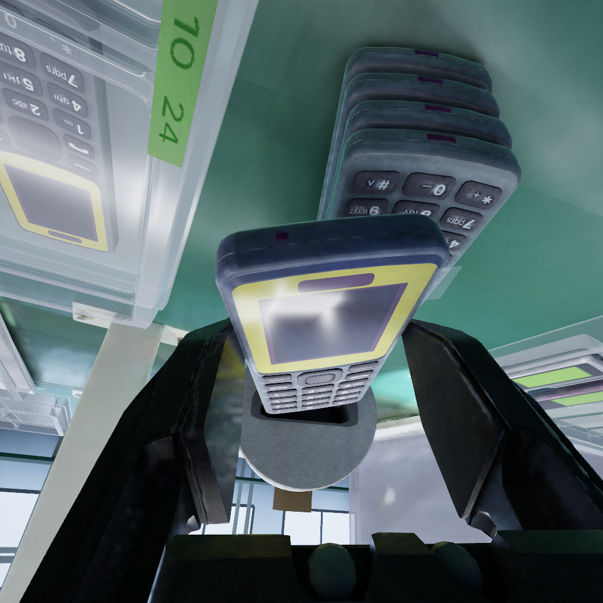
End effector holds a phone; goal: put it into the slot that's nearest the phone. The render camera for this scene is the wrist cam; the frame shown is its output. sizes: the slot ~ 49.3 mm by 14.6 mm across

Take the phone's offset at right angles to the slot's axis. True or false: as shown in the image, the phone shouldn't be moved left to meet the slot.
False
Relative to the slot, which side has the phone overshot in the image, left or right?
Right
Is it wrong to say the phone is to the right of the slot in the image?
No
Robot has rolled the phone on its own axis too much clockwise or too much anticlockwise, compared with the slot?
anticlockwise
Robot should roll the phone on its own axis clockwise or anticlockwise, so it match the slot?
clockwise
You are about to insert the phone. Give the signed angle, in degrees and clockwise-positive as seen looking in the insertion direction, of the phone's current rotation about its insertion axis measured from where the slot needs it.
-12°
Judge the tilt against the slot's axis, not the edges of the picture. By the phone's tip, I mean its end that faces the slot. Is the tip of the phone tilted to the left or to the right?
The tip is tilted to the right.
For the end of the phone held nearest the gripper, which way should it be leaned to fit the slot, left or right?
right
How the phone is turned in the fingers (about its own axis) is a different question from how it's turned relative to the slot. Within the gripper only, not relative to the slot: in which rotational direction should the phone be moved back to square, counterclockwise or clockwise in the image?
Clockwise
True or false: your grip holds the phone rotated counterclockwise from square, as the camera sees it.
True
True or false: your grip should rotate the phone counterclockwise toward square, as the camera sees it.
False
